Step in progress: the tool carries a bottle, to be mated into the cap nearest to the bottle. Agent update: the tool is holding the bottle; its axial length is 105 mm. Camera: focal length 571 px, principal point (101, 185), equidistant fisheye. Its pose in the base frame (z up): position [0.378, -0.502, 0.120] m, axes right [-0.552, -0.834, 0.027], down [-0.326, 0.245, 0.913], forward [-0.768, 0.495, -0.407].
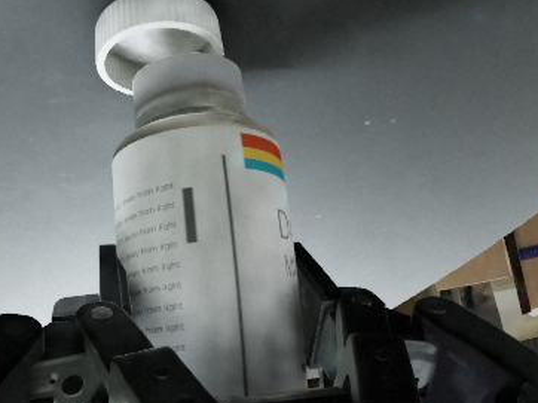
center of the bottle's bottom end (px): (187, 82)
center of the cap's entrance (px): (160, 63)
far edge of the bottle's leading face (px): (188, 106)
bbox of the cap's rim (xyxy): [103, 27, 216, 94]
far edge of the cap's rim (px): (164, 93)
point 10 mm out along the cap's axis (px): (163, 90)
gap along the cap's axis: 3 mm
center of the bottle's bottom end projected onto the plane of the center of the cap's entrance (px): (185, 73)
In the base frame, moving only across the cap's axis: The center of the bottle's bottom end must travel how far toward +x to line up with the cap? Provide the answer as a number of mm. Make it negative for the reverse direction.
10
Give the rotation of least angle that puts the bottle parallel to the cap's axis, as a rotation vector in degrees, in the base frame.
[2, 5, 0]
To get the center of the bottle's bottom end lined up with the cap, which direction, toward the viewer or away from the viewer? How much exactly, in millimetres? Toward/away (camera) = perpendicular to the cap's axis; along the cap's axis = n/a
toward, 7 mm
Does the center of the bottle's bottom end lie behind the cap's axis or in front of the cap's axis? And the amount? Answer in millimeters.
behind, 7 mm
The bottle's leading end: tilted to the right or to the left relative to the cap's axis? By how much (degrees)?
0°
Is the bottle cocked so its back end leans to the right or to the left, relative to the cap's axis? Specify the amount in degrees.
0°
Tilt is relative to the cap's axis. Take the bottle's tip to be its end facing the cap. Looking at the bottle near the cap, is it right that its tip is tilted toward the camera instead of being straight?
Yes
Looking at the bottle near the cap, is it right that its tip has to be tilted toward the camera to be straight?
No
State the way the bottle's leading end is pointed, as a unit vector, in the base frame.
[0.08, -0.03, -1.00]
